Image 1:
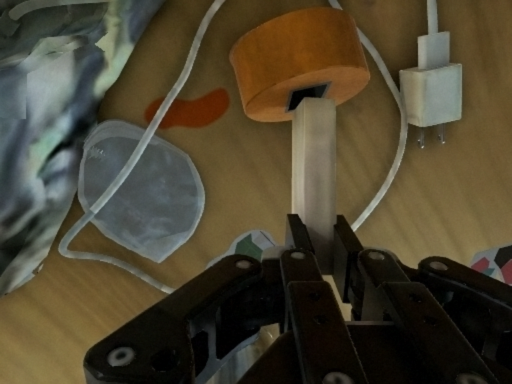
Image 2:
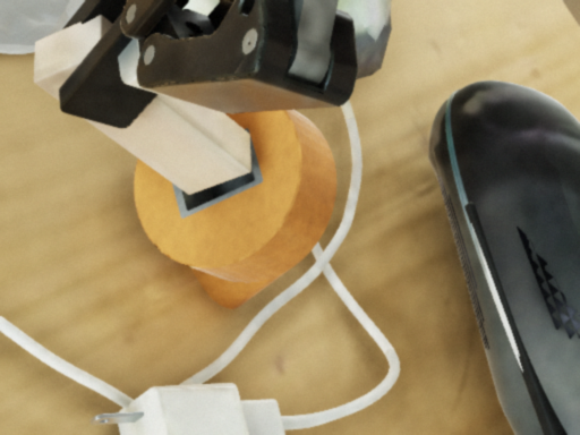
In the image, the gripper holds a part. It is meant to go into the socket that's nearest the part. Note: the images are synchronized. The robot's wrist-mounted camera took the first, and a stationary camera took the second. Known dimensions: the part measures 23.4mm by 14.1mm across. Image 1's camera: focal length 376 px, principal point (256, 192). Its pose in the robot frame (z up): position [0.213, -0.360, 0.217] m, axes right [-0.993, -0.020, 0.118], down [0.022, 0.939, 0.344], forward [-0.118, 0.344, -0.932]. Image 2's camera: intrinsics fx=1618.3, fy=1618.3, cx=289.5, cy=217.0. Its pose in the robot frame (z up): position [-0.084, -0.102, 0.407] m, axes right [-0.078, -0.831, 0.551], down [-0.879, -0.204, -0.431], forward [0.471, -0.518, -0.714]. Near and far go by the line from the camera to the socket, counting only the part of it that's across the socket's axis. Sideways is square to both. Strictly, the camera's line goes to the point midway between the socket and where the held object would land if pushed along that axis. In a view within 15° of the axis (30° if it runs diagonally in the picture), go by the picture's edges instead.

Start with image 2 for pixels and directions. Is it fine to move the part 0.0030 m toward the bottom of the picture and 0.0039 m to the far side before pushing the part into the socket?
Not yet. Swing the part's rear end 8° toward the bottom of the picture and 12° to the near side, pivoting on its leading end. Roll it 7° counterclockwise, as seen from its rear end. Then make that move, and push it straight in.

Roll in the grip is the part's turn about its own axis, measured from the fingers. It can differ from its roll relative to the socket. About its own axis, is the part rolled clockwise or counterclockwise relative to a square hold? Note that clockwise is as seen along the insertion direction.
clockwise
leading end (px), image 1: (312, 105)
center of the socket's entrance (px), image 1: (306, 98)
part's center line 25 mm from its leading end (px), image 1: (312, 159)
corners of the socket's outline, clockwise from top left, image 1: (293, 91), (327, 83), (318, 104), (287, 111)
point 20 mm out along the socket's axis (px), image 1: (316, 138)
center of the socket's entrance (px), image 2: (214, 173)
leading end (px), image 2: (219, 164)
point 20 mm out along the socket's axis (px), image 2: (182, 157)
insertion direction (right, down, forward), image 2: [0.44, 0.21, 0.87]
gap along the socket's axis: 0.0058 m
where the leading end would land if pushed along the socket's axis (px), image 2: (228, 169)
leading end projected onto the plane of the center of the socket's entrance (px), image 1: (309, 94)
